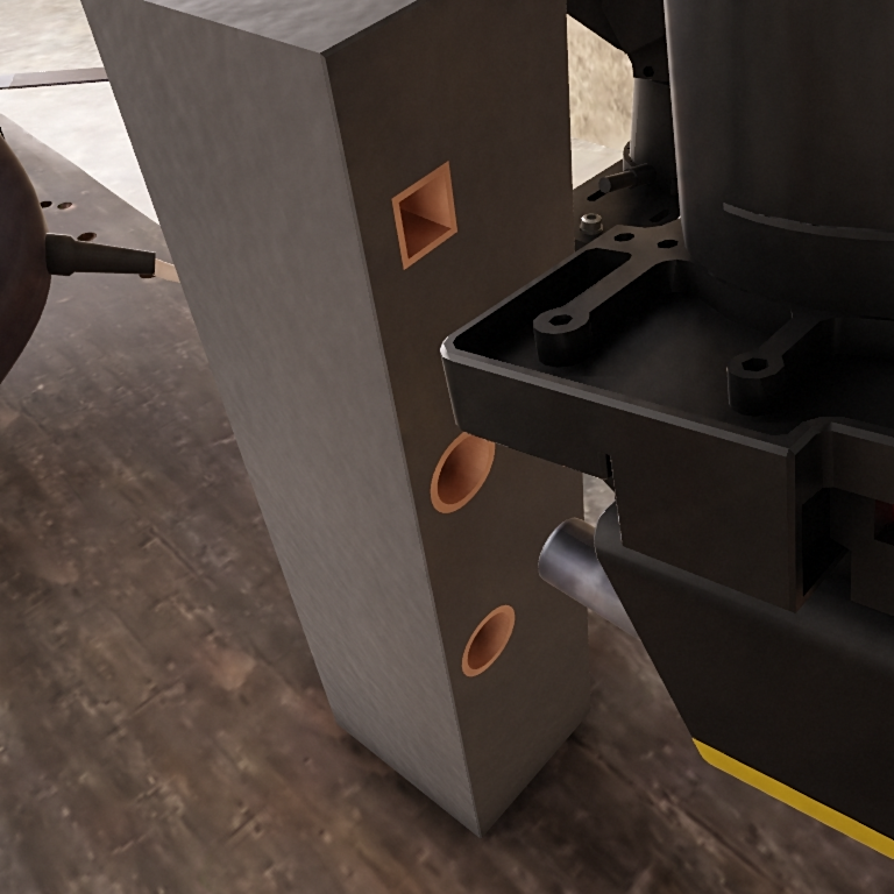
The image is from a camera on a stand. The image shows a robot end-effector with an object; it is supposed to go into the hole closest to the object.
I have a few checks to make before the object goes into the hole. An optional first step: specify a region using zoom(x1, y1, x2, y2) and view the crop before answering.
zoom(370, 360, 640, 630)
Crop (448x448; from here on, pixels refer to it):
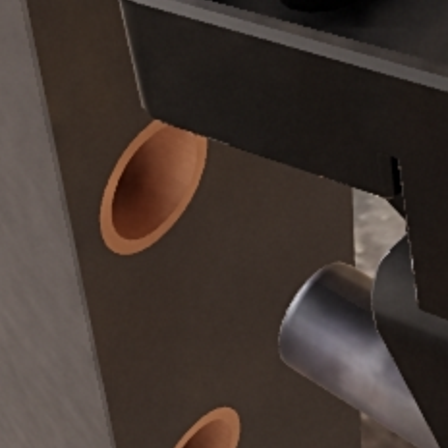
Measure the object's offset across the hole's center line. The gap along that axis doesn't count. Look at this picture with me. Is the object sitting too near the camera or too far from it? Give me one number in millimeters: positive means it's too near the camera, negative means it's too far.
-4.6 mm
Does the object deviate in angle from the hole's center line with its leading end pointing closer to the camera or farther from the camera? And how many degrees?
Closer, 1 degree
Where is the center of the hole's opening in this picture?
[155, 182]
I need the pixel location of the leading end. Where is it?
[311, 311]
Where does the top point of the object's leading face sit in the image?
[340, 259]
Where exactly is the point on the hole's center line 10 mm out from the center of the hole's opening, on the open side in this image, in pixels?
[217, 217]
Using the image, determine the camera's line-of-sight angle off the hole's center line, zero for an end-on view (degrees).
59 degrees
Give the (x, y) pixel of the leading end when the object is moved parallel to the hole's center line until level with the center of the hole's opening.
[155, 221]
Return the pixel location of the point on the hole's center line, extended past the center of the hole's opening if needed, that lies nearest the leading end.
[314, 271]
